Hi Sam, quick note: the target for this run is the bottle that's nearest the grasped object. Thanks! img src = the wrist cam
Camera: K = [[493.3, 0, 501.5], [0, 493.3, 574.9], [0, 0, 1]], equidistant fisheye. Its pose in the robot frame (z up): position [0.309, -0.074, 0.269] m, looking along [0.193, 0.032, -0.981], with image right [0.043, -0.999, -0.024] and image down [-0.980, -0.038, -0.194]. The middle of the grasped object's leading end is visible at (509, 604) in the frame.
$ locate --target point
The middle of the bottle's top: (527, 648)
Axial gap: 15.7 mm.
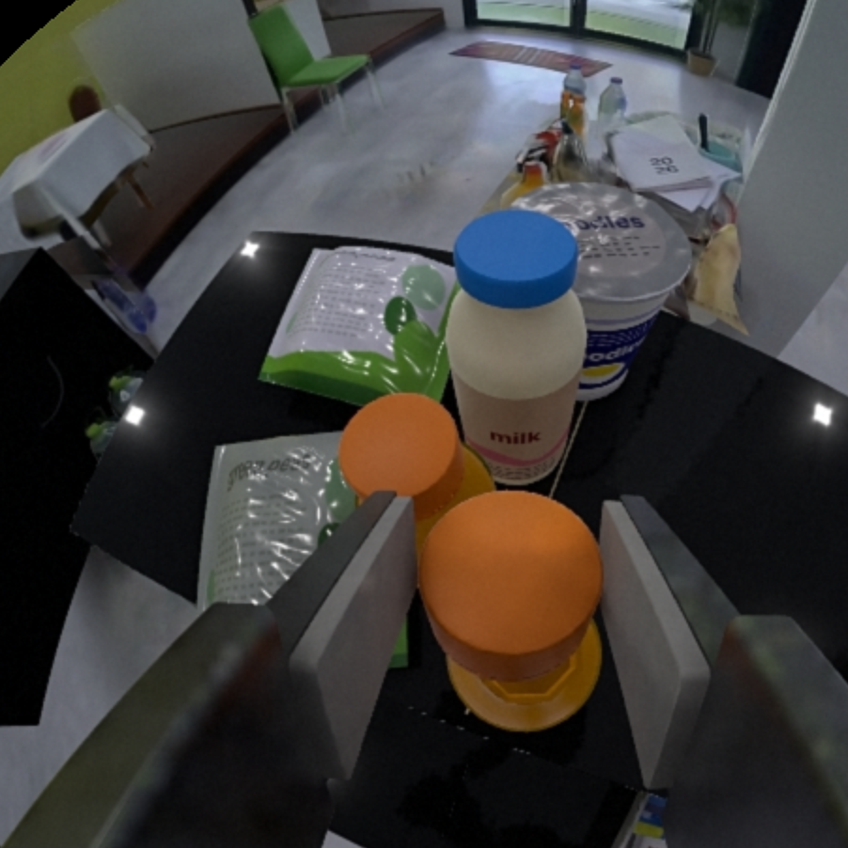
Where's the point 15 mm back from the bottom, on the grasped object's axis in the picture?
(510, 571)
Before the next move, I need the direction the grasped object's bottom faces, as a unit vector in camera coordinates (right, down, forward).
[0.00, 0.44, 0.90]
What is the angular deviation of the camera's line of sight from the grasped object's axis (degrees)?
22 deg
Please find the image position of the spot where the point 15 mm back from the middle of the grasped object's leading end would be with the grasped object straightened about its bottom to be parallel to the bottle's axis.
(509, 592)
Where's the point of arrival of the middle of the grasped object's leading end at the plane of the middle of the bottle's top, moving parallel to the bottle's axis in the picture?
(510, 613)
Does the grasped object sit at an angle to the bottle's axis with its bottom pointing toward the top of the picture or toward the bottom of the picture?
Down
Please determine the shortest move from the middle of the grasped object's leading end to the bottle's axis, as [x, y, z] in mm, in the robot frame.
[-7.8, -4.3, 0.0]
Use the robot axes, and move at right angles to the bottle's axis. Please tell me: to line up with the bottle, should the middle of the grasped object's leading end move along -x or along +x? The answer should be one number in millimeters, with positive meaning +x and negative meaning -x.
-7.8
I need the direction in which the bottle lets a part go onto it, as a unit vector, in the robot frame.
[0.00, 0.00, -1.00]
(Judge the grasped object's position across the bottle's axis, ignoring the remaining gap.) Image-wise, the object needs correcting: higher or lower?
Lower
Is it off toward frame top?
Yes
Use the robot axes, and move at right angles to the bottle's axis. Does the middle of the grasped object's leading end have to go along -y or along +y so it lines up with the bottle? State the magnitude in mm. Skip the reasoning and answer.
-y, 4.3 mm
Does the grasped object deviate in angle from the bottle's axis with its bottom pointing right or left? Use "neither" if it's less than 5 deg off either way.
neither
